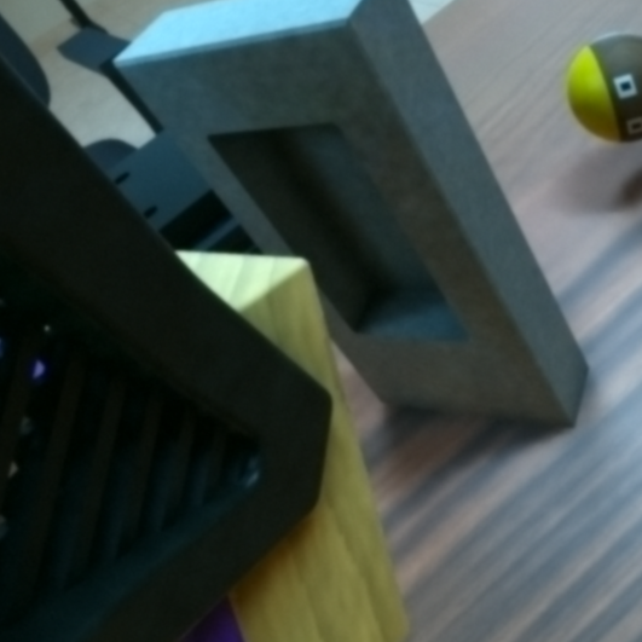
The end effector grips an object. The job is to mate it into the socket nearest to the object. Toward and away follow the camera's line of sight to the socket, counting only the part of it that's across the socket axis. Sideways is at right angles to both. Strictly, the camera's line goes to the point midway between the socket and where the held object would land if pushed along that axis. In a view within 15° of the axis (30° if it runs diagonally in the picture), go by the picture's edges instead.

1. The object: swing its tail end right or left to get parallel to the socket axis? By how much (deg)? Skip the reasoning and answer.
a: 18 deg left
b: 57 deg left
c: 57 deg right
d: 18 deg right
d
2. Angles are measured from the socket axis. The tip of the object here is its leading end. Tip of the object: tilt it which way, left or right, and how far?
18° to the left
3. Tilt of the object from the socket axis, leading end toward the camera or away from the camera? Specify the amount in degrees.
Away, 16 deg
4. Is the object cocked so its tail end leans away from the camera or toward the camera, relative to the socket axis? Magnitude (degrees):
Toward, 16 deg
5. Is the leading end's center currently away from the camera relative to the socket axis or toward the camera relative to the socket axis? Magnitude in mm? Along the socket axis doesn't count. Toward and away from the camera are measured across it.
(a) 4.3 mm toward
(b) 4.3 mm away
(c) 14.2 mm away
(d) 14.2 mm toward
d
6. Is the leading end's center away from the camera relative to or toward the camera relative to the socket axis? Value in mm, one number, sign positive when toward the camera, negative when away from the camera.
14.2
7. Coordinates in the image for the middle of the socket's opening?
(346, 245)
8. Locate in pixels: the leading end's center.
(286, 437)
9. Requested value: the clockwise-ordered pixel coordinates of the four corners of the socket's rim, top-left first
(203, 135), (336, 121), (473, 343), (354, 333)
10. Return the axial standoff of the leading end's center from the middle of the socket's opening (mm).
43.4 mm
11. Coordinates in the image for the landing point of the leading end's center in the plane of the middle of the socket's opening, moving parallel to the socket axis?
(394, 227)
